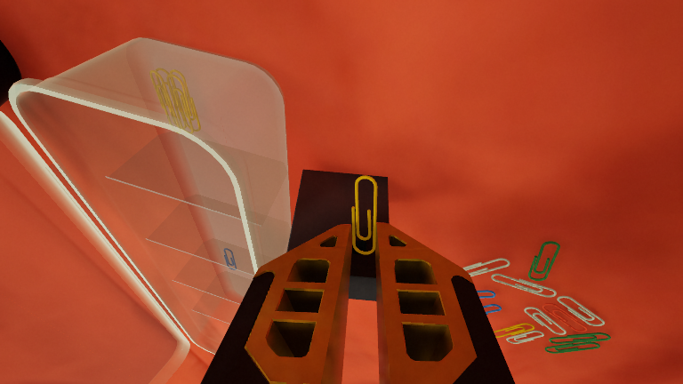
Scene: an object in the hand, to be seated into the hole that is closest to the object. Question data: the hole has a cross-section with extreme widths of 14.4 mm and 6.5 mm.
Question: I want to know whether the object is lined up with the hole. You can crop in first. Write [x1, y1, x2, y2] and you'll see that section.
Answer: [280, 170, 440, 330]
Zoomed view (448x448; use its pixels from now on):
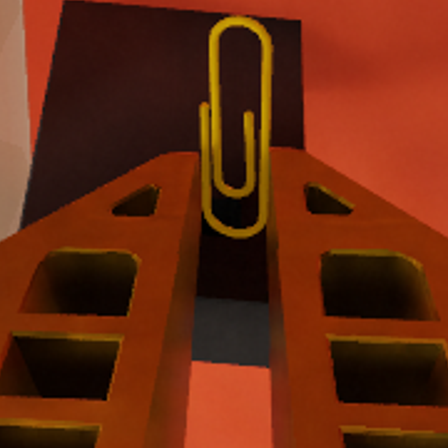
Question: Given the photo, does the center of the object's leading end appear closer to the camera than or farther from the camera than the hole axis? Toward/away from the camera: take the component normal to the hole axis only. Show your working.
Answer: Leading end at [234, 236], hole at [193, 214]
Gap along the axis ≈ 5.6 mm
Pushed straight in, it lands at [230, 256]
Its miss has a component of 34.3 px closer to the camera
Scale that way ≈ 6.03 px/mm
Offset = 34.3 / 6.03 = 5.7 mm
Answer: closer
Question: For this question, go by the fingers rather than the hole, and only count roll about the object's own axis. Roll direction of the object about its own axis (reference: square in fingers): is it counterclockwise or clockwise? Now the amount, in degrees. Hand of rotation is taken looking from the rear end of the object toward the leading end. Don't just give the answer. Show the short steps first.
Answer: Across its leading end, its midline runs from [211, 232] to [258, 239]
Square in the fingers, that would run from [211, 235] to [258, 236]
So it's rolled about 10° clockwise
Answer: 10° clockwise
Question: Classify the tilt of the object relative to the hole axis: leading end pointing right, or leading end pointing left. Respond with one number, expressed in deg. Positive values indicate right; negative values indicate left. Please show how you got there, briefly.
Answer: Leading end at [234, 236]
30 mm back along its center line: [232, 51]
If it were straight, that would be at [264, 100]
The difference has a component of 39.1 px left
At about 8.56 px/mm, that's 39.1 / 8.56 = 4.6 mm
Its rear end leans asin(4.6 / 30) = 9° that way, so its leading end points right
Answer: 9
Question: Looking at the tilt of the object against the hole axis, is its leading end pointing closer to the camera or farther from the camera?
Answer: closer
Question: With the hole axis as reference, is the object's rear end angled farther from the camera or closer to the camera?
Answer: farther
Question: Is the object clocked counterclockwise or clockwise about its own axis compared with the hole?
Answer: clockwise
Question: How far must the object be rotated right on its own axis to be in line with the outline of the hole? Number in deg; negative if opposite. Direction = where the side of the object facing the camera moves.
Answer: 11
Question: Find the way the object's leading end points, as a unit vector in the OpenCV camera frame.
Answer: [0.04, 0.84, 0.54]
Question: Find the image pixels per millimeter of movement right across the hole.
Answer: 6.9
